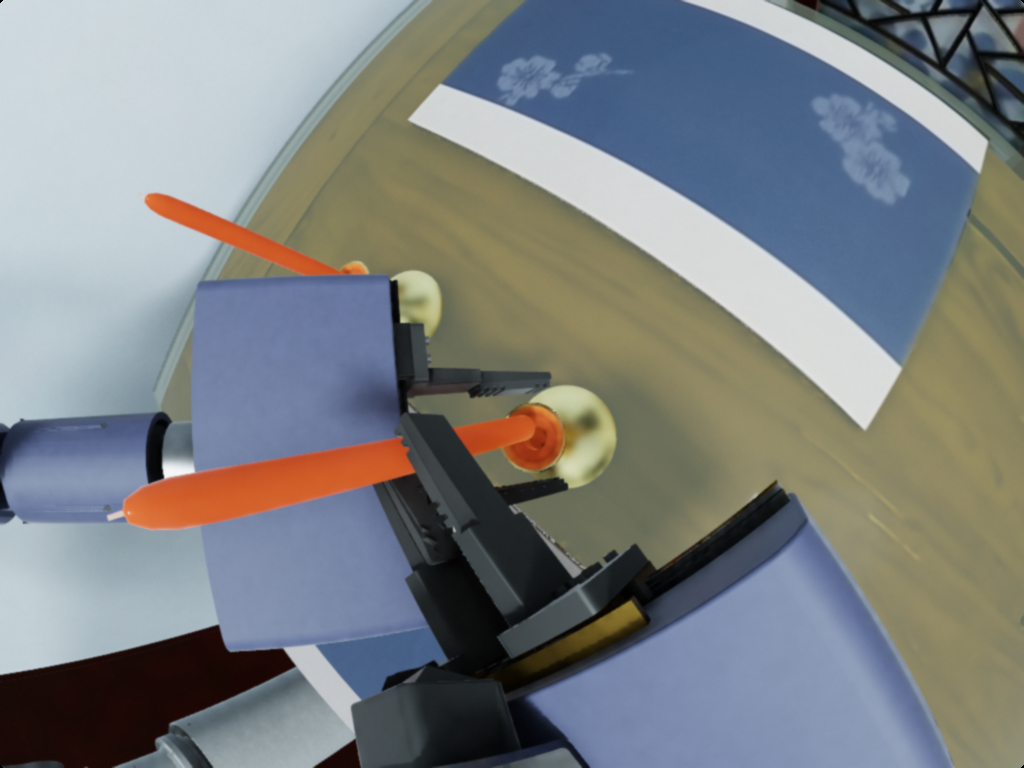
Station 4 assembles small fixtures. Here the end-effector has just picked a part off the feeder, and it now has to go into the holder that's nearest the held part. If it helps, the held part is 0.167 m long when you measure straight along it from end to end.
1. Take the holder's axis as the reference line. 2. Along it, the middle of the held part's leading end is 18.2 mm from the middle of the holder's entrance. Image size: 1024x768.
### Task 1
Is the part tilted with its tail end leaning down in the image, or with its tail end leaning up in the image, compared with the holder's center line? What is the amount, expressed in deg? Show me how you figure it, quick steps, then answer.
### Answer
Leading end at (524, 427)
50 mm back along its center line: (464, 441)
If it were straight, that would be at (477, 425)
The difference has a component of 17.0 px down in the image
At about 2.84 px/mm, that's 17.0 / 2.84 = 6.0 mm
Its tail end leans asin(6.0 / 50) = 7° that way, so its leading end points up in the image
Final answer: down, 7°

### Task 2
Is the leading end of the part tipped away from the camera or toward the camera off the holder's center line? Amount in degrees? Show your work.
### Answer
If it were straight, the part would be seen about 19° from end-on
It's seen about 26° from end-on
Its tail end leans 26 - 19 = 7° away from the camera, so its leading end points toward the camera
Final answer: toward, 7°

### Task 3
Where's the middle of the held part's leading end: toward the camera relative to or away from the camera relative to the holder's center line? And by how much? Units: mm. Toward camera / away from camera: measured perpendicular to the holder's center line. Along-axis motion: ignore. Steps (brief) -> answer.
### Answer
Leading end at (524, 427), holder at (531, 437)
Gap along the axis ≈ 18.2 mm
Pushed straight in, it lands at (536, 427)
Its miss has a component of 4.5 px toward the camera
Scale that way ≈ 1.93 px/mm
Offset = 4.5 / 1.93 = 2.3 mm
Final answer: toward, 2.3 mm

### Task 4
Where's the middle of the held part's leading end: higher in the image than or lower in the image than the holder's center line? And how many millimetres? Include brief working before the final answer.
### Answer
Leading end at (524, 427), holder at (531, 437)
Gap along the axis ≈ 18.2 mm
Pushed straight in, it lands at (536, 427)
Its miss has a component of 9.9 px up in the image
Scale that way ≈ 2.02 px/mm
Offset = 9.9 / 2.02 = 4.9 mm
Final answer: higher, 4.9 mm

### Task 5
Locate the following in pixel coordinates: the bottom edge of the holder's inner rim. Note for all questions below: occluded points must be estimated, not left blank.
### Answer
(531, 468)

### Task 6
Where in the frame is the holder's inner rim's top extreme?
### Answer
(532, 406)

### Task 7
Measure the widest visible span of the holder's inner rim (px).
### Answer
62 px

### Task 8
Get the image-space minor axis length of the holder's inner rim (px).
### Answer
59 px

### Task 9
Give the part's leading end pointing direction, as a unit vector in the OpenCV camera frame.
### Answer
[0.45, -0.02, 0.89]

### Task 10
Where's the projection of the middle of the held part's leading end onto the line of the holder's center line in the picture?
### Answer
(519, 438)
